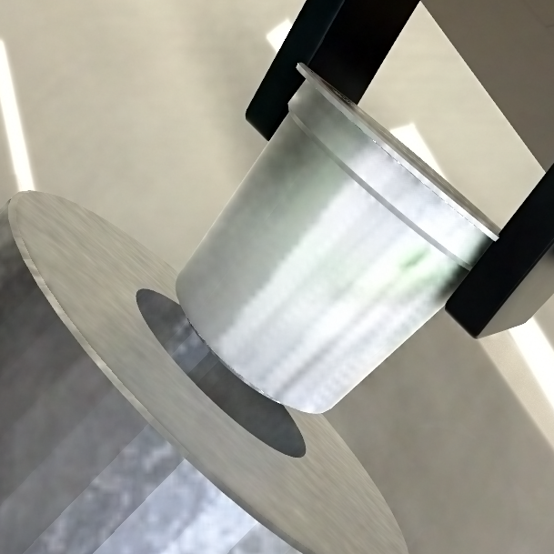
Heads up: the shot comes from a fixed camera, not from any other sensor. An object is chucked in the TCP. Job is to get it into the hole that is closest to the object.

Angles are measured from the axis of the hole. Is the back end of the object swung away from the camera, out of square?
No
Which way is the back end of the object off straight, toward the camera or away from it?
Toward the camera, by 9°.
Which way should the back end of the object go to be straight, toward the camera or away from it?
Away from the camera, by 9°.
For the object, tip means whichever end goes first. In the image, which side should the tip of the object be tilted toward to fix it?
Left
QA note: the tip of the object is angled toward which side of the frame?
Right
